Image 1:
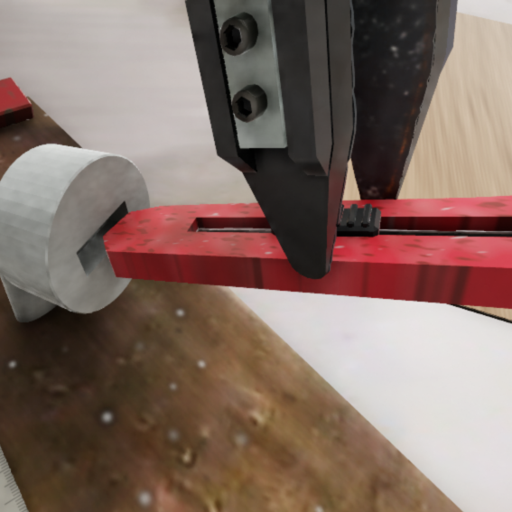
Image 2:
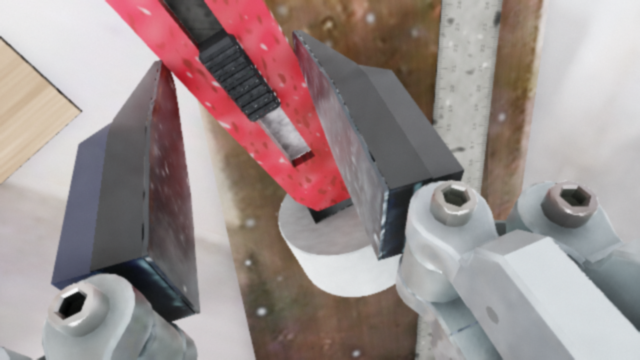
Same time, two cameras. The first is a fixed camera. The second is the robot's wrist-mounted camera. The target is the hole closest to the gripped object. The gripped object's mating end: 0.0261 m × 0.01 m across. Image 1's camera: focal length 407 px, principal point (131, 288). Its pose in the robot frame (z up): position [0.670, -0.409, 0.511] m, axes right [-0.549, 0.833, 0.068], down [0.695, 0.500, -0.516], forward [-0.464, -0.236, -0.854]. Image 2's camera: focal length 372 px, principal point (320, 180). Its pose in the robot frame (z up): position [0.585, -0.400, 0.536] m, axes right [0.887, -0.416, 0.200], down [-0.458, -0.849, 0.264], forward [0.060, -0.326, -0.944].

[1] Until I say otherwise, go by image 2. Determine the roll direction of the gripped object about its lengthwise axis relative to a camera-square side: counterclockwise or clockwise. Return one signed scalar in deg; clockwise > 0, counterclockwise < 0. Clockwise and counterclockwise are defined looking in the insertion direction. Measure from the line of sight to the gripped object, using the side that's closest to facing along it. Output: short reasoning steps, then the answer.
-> Across its leading end, its midline runs from (323, 200) to (355, 183)
Square to the camera, that would run from (324, 202) to (354, 181)
So it's rolled about 10° clockwise
Answer: +10
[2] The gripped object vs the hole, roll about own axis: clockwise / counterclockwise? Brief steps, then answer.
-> Across its leading end, its midline runs from (323, 200) to (355, 183)
Matched to the hole, that would run from (324, 202) to (354, 182)
So it's rolled about 8° clockwise
Answer: clockwise
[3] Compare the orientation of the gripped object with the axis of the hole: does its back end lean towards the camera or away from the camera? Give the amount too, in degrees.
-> towards, 9 degrees
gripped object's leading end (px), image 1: (114, 240)
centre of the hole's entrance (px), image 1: (106, 238)
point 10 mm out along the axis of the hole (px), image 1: (129, 245)
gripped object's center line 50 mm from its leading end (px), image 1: (266, 245)
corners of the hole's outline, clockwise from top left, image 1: (124, 200), (132, 225), (87, 277), (76, 252)
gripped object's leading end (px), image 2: (339, 192)
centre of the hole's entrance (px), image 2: (342, 198)
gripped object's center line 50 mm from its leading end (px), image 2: (274, 102)
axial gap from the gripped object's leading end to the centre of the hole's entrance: 3.9 mm
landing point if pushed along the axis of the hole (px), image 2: (342, 198)
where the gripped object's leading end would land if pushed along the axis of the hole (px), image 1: (106, 237)
